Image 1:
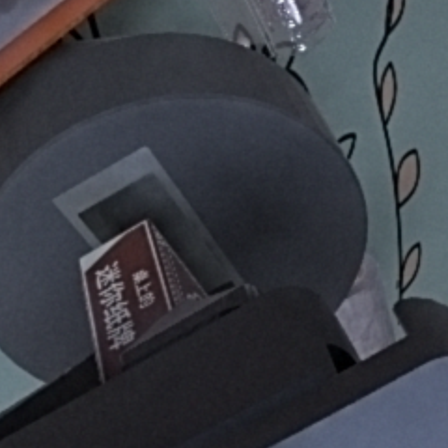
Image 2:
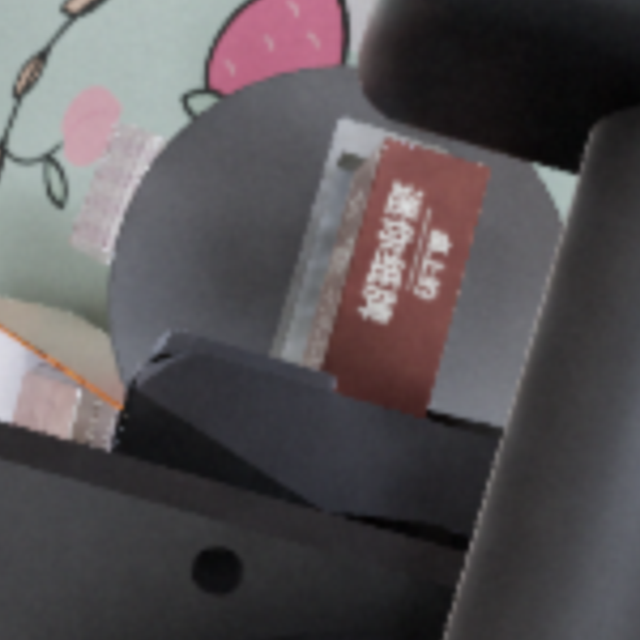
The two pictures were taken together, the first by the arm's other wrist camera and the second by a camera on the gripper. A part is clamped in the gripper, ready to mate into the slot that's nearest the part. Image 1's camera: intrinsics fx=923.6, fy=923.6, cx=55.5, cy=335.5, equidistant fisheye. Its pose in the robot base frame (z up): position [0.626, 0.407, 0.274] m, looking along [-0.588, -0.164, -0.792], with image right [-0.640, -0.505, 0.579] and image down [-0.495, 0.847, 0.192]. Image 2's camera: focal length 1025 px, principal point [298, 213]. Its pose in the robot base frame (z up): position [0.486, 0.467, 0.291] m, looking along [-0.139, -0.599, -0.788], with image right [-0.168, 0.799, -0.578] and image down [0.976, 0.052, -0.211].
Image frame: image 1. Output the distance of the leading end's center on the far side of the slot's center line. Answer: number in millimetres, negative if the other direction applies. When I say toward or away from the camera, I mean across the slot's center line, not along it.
-6.5

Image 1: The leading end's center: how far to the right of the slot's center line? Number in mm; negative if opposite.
-2.6

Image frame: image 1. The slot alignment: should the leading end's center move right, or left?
Right

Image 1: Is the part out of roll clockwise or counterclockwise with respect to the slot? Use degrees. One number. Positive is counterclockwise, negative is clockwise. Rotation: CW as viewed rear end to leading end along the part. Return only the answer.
1

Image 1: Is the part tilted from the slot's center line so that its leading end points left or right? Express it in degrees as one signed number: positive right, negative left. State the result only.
-1

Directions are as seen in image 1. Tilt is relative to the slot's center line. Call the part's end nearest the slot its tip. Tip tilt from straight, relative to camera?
2° away from the camera.

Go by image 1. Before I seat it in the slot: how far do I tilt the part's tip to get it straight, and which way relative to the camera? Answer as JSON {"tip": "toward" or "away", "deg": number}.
{"tip": "toward", "deg": 2}

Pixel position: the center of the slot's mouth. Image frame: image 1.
[175, 271]

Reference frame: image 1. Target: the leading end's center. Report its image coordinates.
[177, 317]

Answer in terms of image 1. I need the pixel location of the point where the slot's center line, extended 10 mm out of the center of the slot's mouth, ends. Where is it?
[182, 296]

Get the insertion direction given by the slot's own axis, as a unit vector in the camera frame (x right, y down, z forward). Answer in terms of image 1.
[-0.09, -0.71, 0.70]

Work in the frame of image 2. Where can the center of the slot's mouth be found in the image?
[348, 296]

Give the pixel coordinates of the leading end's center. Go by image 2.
[359, 325]

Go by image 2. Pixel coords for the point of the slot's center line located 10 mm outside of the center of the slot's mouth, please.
[355, 294]

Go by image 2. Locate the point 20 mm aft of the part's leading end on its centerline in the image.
[373, 326]

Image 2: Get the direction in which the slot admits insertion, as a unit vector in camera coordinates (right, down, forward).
[-0.10, 0.12, 0.99]

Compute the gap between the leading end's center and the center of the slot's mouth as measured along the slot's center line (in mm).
22.9

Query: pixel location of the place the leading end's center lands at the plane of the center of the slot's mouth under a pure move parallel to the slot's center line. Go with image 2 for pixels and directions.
[342, 326]

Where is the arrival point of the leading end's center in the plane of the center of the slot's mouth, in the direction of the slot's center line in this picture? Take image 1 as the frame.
[161, 256]
